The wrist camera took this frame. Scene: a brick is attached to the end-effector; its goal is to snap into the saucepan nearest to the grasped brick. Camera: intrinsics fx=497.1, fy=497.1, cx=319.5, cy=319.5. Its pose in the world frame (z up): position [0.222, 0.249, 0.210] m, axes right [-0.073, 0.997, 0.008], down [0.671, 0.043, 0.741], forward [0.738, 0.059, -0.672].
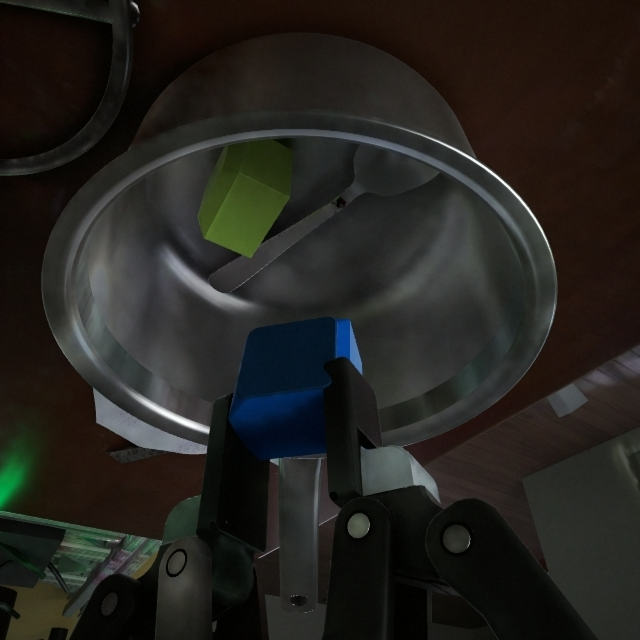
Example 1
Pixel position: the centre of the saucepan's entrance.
(303, 347)

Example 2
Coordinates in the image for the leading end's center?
(304, 346)

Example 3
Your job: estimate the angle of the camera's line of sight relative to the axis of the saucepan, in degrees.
51°

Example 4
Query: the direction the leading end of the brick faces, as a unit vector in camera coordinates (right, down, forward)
[0.04, -0.66, 0.75]

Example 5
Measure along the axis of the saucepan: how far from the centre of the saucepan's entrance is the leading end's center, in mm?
4.4 mm

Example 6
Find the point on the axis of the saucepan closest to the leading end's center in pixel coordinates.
(302, 357)

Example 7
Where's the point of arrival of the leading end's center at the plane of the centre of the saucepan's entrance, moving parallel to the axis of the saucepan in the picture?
(304, 335)

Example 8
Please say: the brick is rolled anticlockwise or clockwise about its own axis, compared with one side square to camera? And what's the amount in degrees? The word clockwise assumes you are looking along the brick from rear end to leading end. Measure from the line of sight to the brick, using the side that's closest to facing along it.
anticlockwise, 19°

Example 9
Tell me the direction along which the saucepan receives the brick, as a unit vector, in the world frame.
[0.00, 0.00, -1.00]

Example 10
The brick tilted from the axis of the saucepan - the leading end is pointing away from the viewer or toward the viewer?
away

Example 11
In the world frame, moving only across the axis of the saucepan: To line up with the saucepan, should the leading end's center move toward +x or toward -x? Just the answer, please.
+x

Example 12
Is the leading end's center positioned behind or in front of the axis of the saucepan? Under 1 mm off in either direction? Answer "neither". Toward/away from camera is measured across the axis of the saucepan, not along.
in front

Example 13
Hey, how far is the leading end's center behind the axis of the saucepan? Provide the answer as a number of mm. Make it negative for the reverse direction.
-5.6

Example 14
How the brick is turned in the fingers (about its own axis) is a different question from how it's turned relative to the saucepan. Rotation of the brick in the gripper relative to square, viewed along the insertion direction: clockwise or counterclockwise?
Clockwise

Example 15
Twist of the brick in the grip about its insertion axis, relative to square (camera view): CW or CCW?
CW
